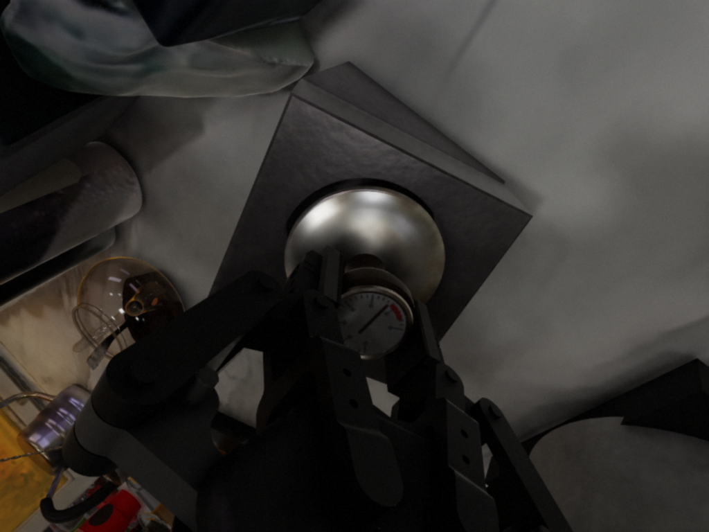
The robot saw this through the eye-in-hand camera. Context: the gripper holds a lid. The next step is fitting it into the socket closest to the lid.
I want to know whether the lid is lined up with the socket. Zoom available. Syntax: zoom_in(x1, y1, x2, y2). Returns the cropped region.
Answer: zoom_in(210, 110, 530, 430)
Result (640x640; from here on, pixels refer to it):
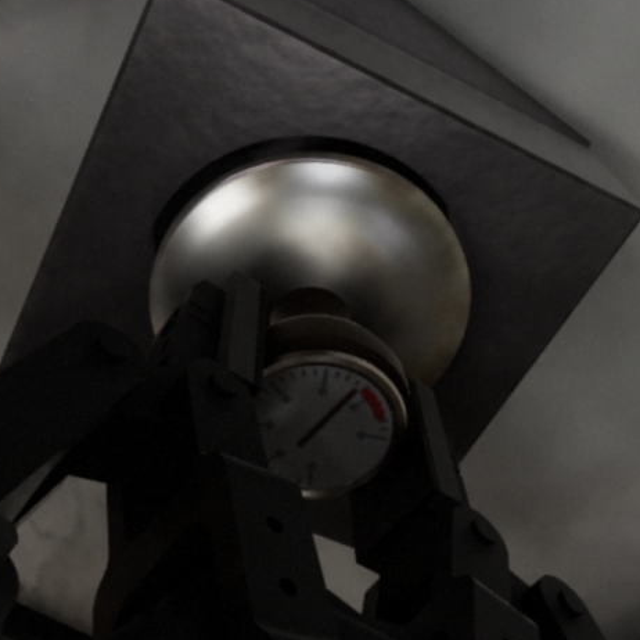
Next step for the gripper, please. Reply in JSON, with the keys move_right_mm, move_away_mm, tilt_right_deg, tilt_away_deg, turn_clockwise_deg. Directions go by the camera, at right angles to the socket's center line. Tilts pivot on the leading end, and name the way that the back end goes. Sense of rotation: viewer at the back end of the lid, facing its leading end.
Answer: {"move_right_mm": -1.0, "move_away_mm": -0.6, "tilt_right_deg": 0, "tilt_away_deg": 0, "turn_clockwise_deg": 0}
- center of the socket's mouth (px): (304, 295)
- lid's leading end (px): (309, 303)
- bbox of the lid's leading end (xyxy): [151, 151, 468, 430]
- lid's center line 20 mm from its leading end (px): (311, 349)
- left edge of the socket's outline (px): (140, 305)
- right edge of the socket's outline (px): (470, 285)
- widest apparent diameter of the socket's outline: 331 px
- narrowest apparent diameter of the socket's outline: 291 px
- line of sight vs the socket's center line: 28°
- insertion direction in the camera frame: [-0.01, -0.49, 0.87]
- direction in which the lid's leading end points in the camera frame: [0.00, -0.49, 0.87]
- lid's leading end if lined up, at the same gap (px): (305, 301)
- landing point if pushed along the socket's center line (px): (309, 297)
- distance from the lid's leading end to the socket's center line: 1.1 mm
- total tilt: 1°
